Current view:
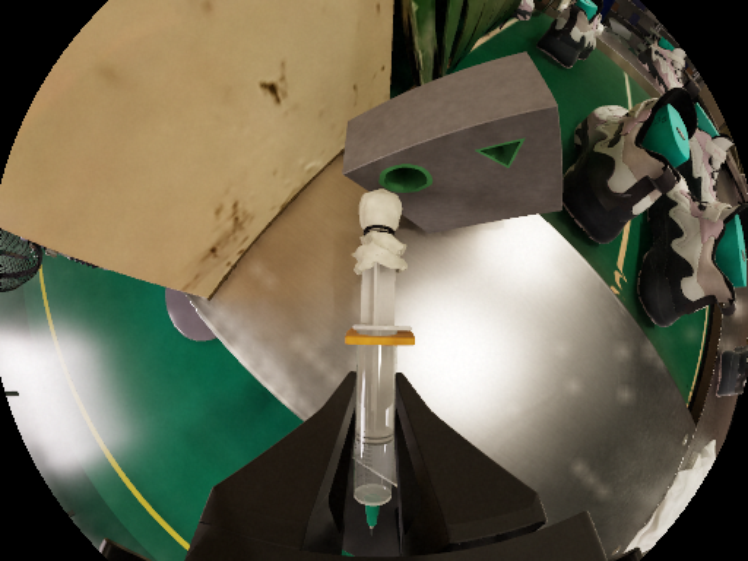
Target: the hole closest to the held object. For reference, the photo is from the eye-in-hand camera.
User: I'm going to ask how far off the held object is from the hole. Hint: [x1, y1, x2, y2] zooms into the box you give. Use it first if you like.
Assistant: [270, 130, 510, 370]
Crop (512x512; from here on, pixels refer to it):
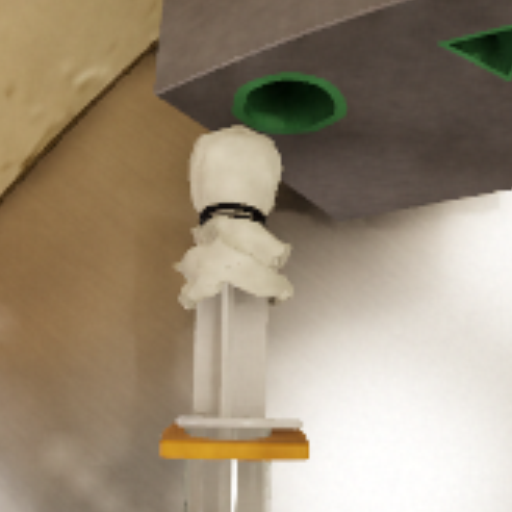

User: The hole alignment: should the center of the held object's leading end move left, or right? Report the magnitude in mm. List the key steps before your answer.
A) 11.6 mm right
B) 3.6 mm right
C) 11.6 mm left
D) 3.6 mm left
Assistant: Leading end at (236, 137), hole at (289, 106)
Gap along the axis ≈ 7.9 mm
Pushed straight in, it lands at (237, 106)
Its miss has a component of 52.8 px left
Scale that way ≈ 4.57 px/mm
Offset = 52.8 / 4.57 = 11.6 mm
=> A

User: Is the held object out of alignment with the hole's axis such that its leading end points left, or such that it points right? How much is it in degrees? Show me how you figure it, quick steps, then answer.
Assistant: Leading end at (236, 137)
50 mm back along its center line: (232, 372)
If it were straight, that would be at (232, 372)
The difference has a component of 0.0 px left
At about 5.28 px/mm, that's 0.0 / 5.28 = 0.0 mm
Its rear end leans asin(0.0 / 50) = 0° that way
=> 0°
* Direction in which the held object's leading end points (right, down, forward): [0.02, -0.98, 0.20]
